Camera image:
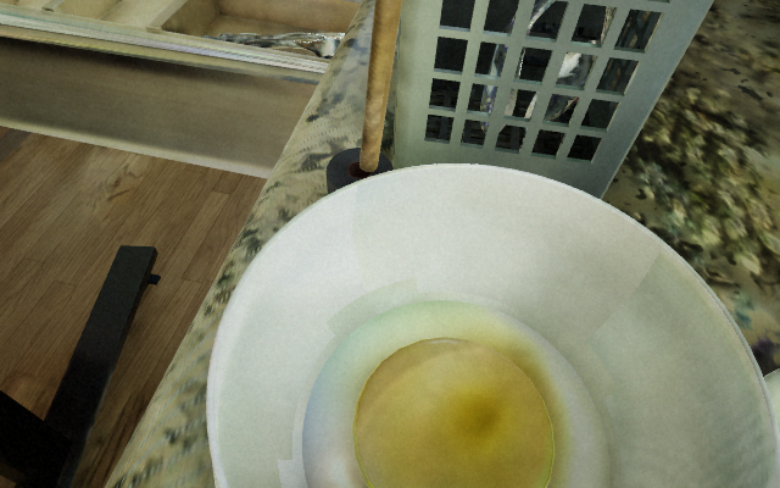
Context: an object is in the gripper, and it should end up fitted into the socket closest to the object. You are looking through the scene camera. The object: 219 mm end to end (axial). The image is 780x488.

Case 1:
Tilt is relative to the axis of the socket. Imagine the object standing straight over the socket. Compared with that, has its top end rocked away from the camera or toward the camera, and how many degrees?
Toward the camera, 11 degrees.

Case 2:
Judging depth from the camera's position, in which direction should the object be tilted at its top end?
Away from the camera's position

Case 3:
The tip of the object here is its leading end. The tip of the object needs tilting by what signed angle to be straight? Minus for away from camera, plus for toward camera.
+11°

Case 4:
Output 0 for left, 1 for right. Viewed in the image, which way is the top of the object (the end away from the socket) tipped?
1

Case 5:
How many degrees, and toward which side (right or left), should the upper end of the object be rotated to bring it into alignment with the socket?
4° to the left

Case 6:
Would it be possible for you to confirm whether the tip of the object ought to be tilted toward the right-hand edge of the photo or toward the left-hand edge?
It ought to be tilted toward the right-hand edge.

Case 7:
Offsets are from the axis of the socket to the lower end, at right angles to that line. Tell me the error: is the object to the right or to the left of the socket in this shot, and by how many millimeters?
To the right, 2.5 millimeters

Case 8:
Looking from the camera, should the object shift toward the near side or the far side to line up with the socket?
Far side

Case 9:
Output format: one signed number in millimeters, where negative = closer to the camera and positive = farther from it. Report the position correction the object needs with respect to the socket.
8.7
